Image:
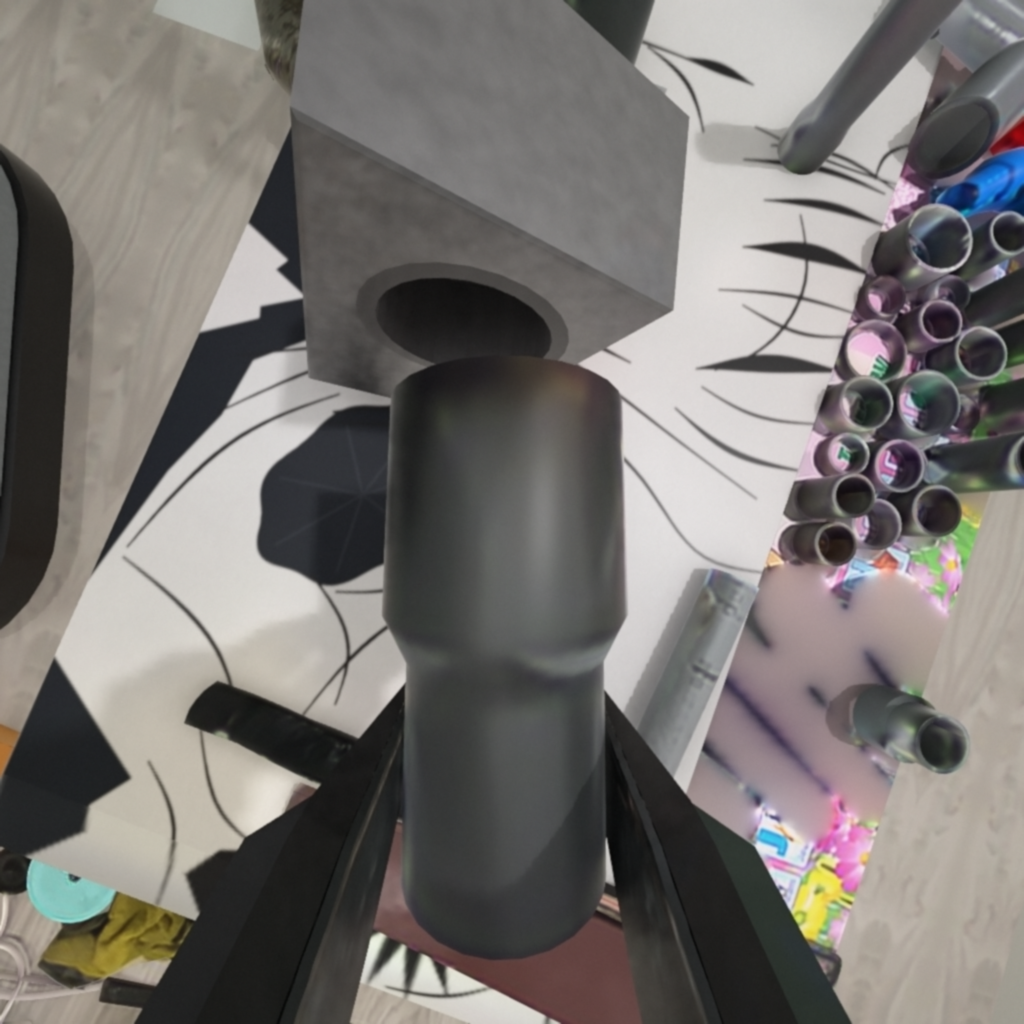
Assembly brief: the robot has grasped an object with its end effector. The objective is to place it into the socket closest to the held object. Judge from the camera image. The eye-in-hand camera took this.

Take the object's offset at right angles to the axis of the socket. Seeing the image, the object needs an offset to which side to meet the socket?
The left
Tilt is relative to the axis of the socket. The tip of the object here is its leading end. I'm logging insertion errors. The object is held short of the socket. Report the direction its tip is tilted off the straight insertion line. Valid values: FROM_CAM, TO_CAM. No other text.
FROM_CAM
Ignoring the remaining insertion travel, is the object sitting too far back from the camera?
No.
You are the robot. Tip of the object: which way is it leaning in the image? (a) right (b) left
b
